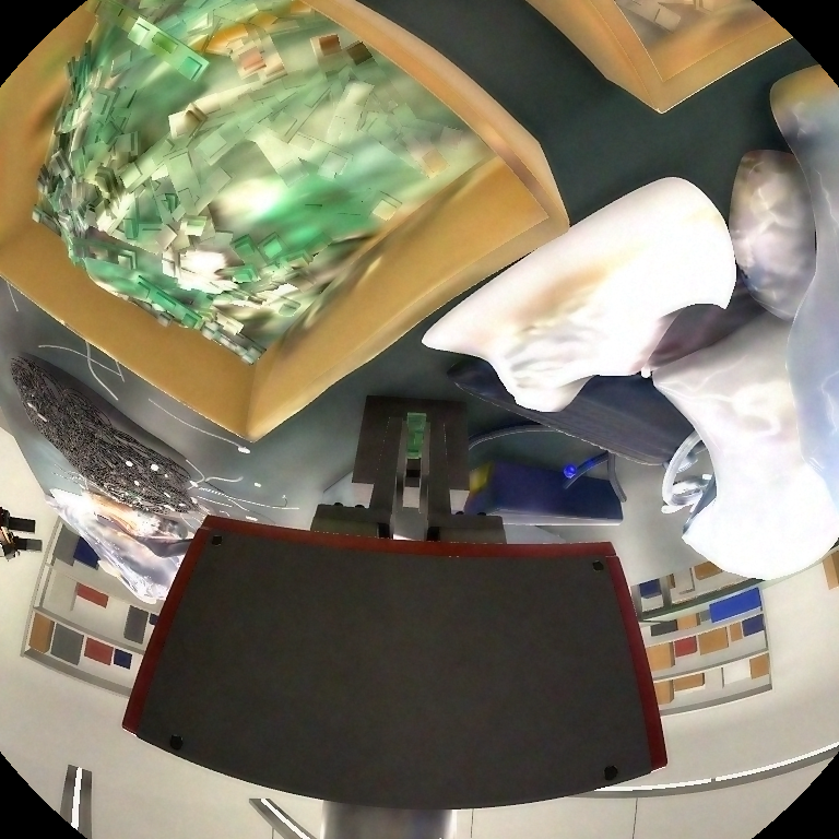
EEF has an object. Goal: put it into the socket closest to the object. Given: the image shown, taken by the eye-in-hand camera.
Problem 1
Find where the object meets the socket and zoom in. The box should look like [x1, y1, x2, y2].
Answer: [360, 380, 470, 490]
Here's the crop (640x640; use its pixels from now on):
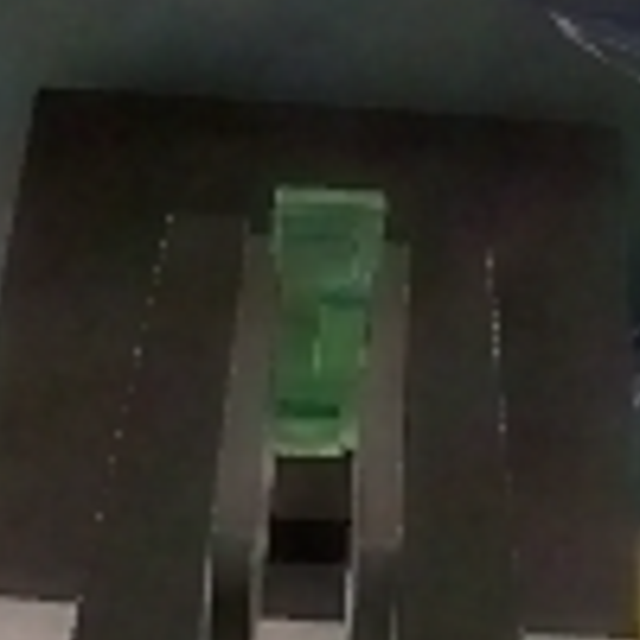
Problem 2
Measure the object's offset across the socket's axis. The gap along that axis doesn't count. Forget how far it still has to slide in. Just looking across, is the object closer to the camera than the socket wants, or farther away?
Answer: closer
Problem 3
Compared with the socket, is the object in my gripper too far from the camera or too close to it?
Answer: It's too close to the camera.
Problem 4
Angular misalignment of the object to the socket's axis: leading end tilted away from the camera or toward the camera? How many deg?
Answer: Away, 3.2°
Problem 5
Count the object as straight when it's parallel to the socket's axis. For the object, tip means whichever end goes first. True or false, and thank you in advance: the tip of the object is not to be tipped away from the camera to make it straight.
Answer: True
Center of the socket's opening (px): [309, 540]
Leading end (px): [315, 446]
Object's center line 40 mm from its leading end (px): [330, 204]
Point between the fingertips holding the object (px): [320, 355]
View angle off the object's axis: 28.7°
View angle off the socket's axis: 29.4°
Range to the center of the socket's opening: 22.3 cm
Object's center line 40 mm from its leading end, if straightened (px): [334, 182]
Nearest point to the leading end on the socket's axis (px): [317, 432]
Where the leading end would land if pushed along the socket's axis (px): [307, 554]
